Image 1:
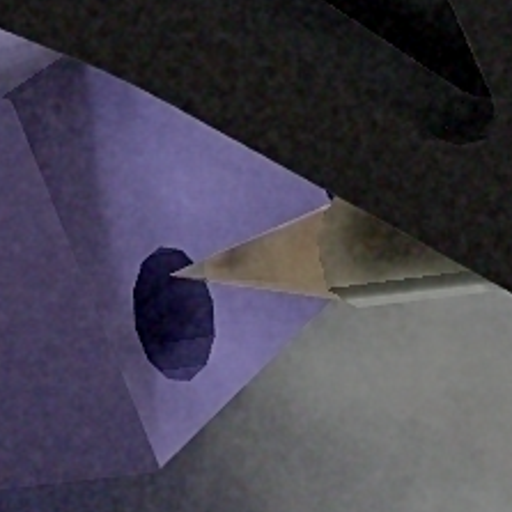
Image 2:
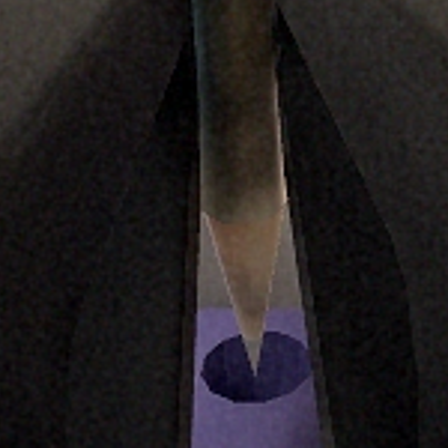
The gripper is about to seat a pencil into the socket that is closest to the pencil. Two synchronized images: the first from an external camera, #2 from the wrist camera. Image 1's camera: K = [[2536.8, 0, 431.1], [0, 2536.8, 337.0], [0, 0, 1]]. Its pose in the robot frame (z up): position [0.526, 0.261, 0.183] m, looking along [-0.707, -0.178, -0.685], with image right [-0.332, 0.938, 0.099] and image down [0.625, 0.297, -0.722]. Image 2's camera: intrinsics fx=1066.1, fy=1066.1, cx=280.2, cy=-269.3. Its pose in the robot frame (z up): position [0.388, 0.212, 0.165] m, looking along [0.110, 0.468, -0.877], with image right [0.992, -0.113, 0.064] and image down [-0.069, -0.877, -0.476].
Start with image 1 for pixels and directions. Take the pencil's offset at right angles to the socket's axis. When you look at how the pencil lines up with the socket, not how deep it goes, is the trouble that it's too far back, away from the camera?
No
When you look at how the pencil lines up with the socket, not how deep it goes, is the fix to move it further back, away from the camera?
Yes
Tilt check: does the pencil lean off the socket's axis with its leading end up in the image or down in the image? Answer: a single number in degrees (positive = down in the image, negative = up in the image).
-1
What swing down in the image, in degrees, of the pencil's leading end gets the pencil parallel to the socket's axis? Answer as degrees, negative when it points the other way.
1
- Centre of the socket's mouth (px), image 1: (174, 313)
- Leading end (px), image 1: (168, 275)
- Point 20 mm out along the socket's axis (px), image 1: (394, 281)
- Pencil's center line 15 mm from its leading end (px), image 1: (333, 253)
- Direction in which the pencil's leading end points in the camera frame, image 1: [-0.86, 0.10, 0.50]
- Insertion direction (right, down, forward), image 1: [-0.86, 0.12, 0.50]
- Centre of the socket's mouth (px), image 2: (256, 365)
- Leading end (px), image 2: (255, 377)
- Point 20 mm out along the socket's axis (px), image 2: (242, 157)
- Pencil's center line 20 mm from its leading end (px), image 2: (241, 160)
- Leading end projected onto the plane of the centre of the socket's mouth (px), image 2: (256, 388)
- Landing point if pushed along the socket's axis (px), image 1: (157, 277)
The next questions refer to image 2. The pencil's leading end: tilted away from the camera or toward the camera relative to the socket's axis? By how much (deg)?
Toward, 1°
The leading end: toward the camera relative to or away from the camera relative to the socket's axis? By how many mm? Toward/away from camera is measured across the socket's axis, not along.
Toward, 3.4 mm
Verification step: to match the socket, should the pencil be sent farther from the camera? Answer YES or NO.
YES
